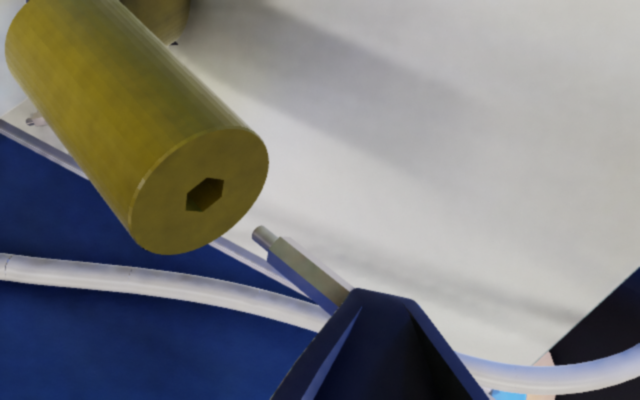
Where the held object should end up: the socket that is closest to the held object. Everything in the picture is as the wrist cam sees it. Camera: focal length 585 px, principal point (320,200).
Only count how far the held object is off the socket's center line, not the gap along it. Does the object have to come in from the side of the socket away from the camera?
No
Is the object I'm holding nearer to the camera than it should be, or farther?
It's nearer than it should be.
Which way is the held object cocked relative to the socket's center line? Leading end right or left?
left
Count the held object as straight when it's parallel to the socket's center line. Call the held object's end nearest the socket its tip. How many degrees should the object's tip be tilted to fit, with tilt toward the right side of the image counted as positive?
7°
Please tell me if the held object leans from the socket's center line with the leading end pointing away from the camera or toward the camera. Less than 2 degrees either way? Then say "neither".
neither
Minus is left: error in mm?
2.5 mm
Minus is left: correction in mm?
-2.5 mm
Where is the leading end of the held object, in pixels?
(257,232)
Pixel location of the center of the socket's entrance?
(204,195)
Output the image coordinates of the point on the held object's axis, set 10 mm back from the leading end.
(299,266)
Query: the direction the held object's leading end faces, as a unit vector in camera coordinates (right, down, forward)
[-0.72, -0.52, 0.46]
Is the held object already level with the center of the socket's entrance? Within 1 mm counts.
no
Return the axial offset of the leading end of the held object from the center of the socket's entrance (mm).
14.3 mm
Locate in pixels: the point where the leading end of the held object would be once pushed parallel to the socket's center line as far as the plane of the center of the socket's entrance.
(210,180)
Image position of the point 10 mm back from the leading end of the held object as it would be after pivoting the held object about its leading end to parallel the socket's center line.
(293,272)
